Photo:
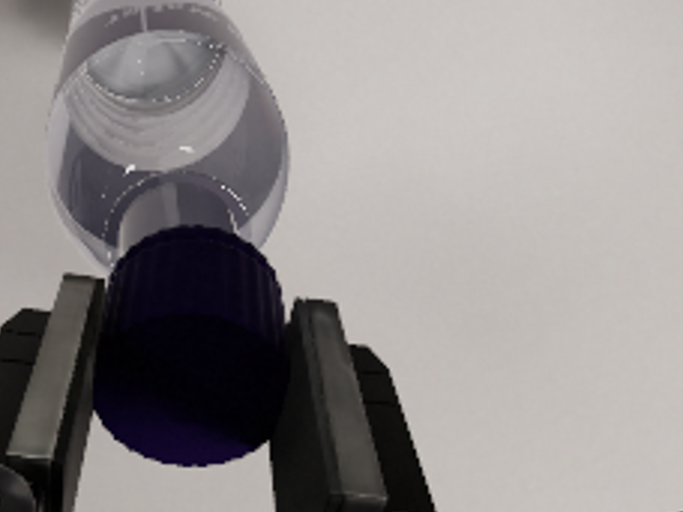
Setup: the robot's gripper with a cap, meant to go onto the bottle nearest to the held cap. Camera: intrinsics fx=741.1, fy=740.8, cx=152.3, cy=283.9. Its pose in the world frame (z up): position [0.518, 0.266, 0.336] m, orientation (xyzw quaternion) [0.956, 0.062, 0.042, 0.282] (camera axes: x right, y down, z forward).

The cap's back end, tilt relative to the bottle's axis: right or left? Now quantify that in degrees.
6 deg left
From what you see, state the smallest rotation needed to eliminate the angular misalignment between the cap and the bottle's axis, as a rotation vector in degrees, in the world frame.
[0, 6, 0]
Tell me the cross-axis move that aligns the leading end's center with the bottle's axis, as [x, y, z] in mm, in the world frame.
[0.7, -6.0, 0.0]
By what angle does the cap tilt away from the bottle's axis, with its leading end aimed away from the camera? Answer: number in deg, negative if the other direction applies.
2
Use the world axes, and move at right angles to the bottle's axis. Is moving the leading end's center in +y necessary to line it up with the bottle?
No
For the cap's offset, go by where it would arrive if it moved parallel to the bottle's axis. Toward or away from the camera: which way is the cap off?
Toward the camera
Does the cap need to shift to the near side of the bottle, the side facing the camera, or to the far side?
far
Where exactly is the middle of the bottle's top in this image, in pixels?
(178, 241)
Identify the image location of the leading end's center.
(193, 299)
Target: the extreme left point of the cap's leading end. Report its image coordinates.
(107, 307)
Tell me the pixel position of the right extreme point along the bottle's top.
(252, 229)
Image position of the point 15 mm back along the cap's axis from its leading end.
(191, 354)
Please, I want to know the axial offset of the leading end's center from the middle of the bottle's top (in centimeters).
3.08
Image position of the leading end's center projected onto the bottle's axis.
(191, 328)
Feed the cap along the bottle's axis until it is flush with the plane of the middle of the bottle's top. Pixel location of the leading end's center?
(179, 215)
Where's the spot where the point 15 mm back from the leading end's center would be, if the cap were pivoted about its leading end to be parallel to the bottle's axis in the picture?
(202, 354)
